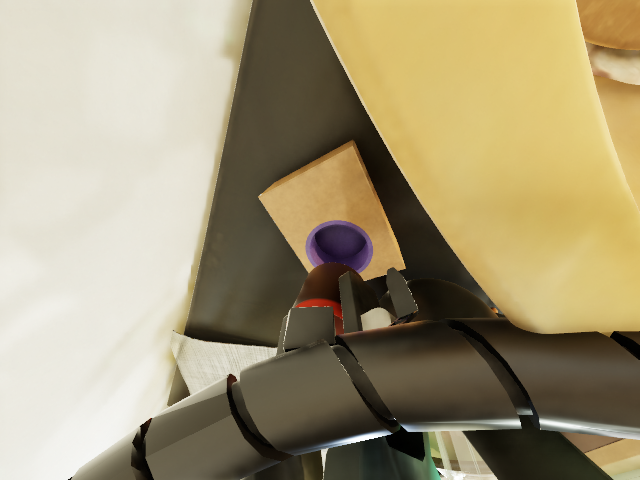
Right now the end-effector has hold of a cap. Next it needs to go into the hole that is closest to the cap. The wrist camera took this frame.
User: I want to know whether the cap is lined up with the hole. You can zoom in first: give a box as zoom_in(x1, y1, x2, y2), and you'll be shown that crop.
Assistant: zoom_in(260, 190, 390, 320)
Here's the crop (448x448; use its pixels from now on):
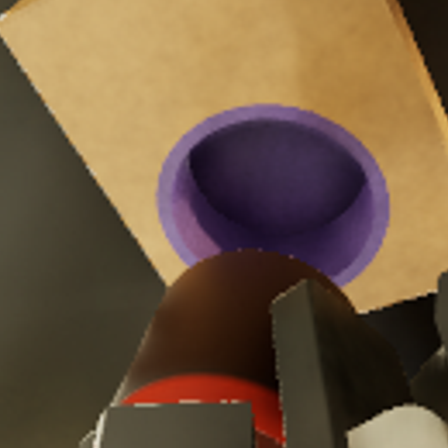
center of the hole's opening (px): [270, 211]
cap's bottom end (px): [259, 346]
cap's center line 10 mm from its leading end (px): [250, 378]
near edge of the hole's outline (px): [281, 119]
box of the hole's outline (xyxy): [170, 118, 374, 291]
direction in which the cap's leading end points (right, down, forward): [0.21, -0.33, 0.92]
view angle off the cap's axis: 33°
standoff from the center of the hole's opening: 33.4 mm
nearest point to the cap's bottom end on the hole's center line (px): [257, 314]
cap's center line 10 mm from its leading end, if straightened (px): [254, 387]
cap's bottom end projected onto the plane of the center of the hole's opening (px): [271, 239]
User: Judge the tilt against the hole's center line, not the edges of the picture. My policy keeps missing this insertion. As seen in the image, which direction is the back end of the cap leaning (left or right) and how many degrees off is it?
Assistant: Left, 5 degrees
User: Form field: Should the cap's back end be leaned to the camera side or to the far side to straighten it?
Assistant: The back end should be leaned 10° to the far side.
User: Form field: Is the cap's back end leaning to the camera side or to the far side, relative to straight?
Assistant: The back end leans 10° to the camera side.
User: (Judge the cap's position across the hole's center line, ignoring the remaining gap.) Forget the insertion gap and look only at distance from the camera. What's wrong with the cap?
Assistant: Too far from the camera.
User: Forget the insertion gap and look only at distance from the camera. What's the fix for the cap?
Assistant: Move it toward the camera.
